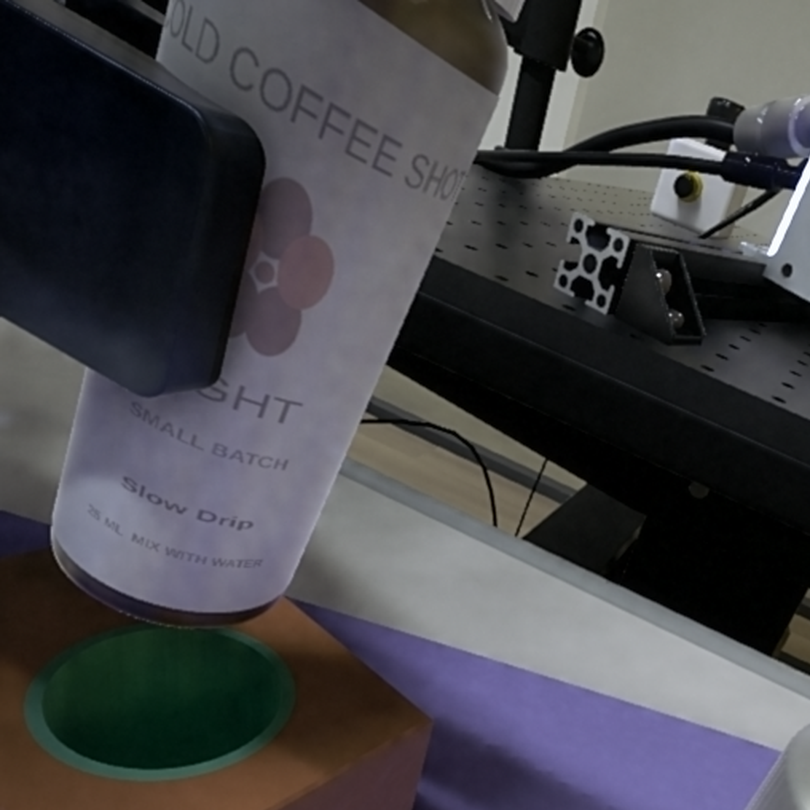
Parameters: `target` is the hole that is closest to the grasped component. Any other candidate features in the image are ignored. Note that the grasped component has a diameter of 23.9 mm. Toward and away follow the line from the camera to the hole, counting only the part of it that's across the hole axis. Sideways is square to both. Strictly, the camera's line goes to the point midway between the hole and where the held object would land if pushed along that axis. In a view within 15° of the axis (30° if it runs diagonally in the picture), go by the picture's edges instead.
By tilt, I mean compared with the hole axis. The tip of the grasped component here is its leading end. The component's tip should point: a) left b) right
b
